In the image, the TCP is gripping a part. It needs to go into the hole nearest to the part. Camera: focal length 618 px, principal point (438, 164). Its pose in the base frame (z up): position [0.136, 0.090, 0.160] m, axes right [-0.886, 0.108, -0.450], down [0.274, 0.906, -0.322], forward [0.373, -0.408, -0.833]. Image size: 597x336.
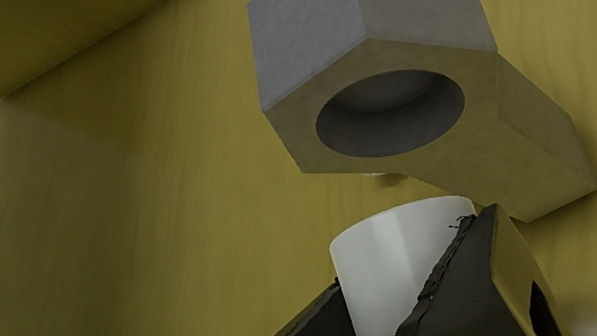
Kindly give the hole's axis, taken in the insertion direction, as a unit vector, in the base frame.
[0.15, -0.99, 0.00]
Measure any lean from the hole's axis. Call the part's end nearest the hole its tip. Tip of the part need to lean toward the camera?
No
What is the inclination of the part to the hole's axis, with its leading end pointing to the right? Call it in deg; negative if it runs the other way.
-4
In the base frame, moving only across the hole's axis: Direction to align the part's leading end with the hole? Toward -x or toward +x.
-x
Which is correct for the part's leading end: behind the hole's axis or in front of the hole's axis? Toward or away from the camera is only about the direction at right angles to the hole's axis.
behind
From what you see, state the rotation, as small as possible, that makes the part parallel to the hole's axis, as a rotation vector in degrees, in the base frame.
[9, 1, -1]
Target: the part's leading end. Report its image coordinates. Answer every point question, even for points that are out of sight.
(401, 226)
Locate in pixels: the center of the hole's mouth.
(391, 117)
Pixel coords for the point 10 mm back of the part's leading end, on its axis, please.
(419, 282)
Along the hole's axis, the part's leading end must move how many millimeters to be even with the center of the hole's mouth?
18.3 mm
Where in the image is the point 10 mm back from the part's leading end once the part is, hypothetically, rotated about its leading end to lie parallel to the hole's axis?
(414, 281)
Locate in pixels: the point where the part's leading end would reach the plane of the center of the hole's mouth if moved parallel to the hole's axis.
(380, 136)
